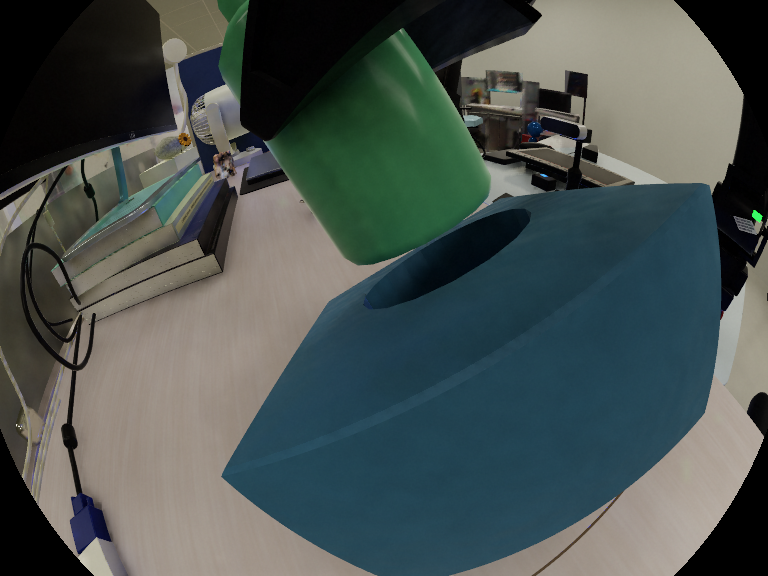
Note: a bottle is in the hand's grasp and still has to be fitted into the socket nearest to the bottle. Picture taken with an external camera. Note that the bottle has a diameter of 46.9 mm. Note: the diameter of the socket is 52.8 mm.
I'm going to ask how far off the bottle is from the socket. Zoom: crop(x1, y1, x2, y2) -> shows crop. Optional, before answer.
crop(280, 20, 600, 340)
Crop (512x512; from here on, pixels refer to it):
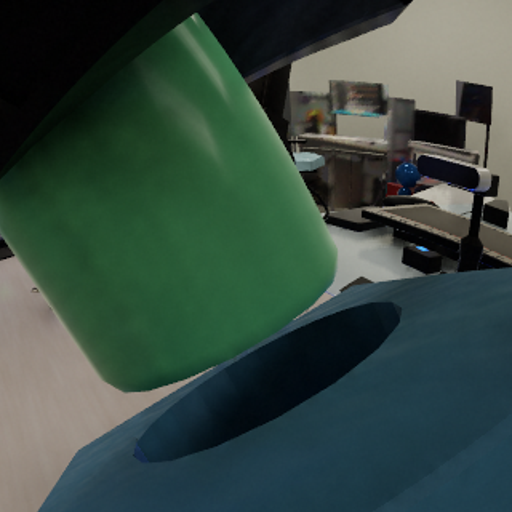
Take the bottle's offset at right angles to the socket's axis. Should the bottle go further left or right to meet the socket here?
right
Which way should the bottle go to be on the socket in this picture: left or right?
right
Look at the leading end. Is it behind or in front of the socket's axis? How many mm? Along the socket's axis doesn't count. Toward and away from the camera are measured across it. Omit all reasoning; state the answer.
2.8 mm behind
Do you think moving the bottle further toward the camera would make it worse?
No
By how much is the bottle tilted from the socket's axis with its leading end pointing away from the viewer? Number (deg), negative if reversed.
+11
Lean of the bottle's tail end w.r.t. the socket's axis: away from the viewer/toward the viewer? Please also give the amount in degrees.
11 deg toward
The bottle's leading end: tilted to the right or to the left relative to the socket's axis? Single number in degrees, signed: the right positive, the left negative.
-1
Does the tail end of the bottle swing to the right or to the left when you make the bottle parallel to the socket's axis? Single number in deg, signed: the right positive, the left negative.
-1
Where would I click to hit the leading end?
(220, 316)
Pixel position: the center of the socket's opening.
(262, 373)
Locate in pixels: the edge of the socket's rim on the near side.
(286, 412)
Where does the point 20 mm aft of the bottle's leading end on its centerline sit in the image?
(162, 218)
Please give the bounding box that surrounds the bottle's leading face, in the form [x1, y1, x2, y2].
[110, 255, 339, 394]
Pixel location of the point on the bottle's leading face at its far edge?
(208, 294)
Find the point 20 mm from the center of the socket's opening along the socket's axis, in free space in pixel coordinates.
(203, 273)
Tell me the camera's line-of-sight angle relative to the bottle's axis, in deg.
76
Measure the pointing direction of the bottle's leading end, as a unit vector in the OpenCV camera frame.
[0.51, 0.77, 0.39]
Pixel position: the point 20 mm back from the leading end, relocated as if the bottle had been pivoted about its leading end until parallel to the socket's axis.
(160, 222)
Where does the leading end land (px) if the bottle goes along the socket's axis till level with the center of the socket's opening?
(253, 374)
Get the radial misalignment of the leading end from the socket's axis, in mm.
3.1
